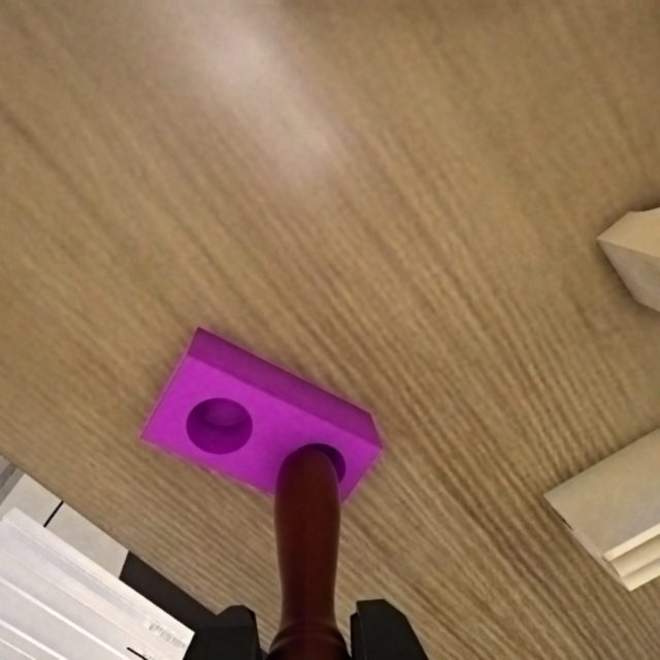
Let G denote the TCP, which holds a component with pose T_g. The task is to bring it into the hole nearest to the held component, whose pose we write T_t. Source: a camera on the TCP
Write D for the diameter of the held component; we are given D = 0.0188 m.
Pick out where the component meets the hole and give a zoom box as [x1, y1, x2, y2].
[140, 360, 440, 660]
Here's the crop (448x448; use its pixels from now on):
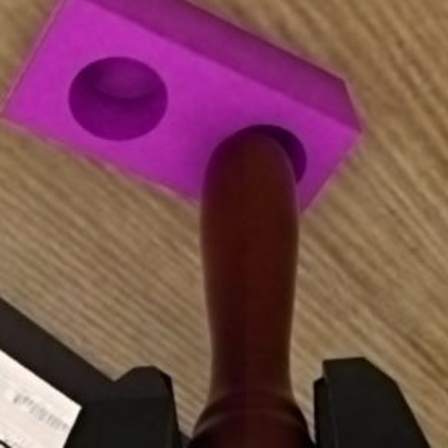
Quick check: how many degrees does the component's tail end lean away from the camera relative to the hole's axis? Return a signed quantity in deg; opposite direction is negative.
0
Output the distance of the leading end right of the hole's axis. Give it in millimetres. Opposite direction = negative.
-2.6
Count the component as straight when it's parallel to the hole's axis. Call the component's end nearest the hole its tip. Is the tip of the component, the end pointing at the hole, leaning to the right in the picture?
Yes
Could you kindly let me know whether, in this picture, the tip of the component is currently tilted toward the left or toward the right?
The tip is tilted toward the right.
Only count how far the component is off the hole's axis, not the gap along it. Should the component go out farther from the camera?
Yes
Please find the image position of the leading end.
(248, 164)
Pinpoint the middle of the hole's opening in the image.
(261, 163)
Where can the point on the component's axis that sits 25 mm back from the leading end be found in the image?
(249, 254)
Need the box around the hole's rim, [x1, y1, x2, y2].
[214, 124, 306, 201]
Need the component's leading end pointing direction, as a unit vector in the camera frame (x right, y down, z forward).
[-0.05, -0.37, 0.93]
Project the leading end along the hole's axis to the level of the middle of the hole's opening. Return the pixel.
(247, 156)
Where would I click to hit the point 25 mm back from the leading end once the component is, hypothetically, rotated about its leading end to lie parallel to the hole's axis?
(257, 253)
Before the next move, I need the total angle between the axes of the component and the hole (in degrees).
3
